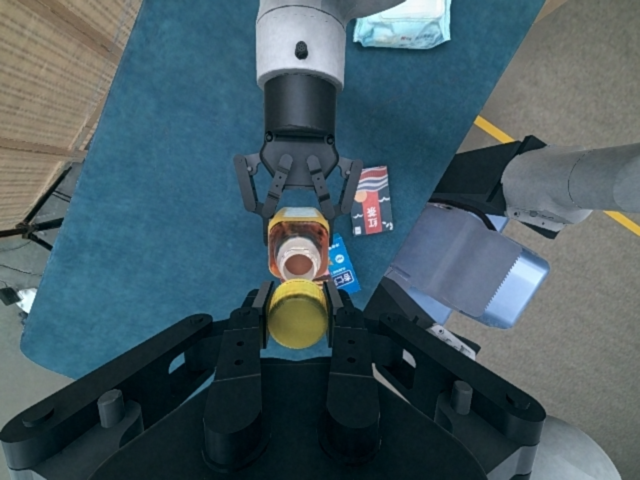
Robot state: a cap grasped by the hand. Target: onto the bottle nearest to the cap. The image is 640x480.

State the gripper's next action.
Tilt the cap's rear end 4.4° toward the viewer, pivoting on its leading end. Shift the cap 10 mm toward the viewer. Then slide it straight on.
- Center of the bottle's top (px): (298, 269)
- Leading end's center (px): (298, 302)
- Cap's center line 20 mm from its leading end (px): (298, 323)
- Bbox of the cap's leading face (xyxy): [271, 277, 325, 325]
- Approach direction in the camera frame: [-0.08, -0.20, 0.98]
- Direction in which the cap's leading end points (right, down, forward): [-0.07, -0.28, 0.96]
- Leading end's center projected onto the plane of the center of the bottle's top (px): (298, 282)
